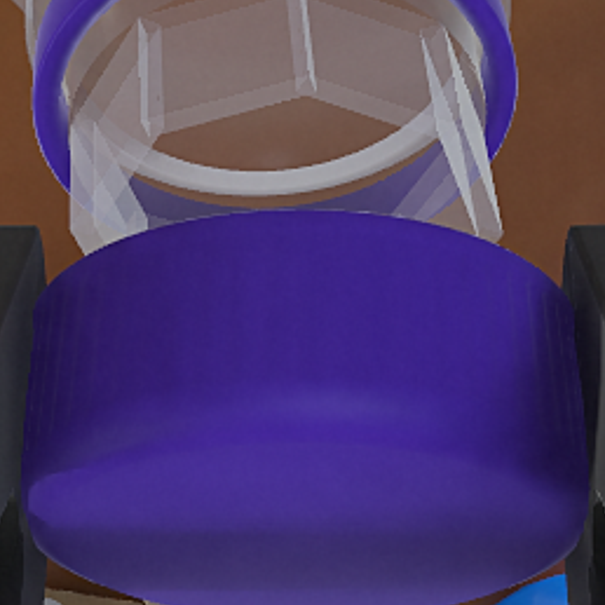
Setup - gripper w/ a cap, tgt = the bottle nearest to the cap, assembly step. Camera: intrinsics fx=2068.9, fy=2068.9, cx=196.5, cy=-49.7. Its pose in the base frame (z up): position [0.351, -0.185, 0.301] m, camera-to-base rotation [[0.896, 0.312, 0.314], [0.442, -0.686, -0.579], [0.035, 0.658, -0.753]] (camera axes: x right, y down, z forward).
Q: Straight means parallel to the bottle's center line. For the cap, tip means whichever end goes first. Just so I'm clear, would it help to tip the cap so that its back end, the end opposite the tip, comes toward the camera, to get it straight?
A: Yes
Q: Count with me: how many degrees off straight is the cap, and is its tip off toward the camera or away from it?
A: 13 degrees, toward the camera.
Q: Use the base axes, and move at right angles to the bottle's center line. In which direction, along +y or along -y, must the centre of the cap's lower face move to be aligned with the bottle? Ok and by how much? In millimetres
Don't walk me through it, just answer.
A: +y, 0.8 mm
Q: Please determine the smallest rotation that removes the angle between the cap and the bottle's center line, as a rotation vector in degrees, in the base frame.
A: [-14, -3, 0]
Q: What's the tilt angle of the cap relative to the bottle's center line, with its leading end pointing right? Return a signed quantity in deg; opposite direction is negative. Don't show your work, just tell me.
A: 4
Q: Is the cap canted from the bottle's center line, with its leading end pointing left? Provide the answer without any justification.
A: No
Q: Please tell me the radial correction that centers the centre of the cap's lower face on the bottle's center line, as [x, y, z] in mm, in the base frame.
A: [-0.8, 0.8, 0.0]
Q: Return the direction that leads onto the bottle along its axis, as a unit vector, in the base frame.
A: [0.00, 0.00, -1.00]
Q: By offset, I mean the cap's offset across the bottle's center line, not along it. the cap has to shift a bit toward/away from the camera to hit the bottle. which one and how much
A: toward, 1.1 mm
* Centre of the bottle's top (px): (287, 233)
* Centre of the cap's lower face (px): (301, 334)
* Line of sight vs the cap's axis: 65°
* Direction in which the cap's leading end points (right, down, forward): [0.02, -0.82, 0.57]
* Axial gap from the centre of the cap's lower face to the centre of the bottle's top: 6.3 mm
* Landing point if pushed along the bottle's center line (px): (293, 246)
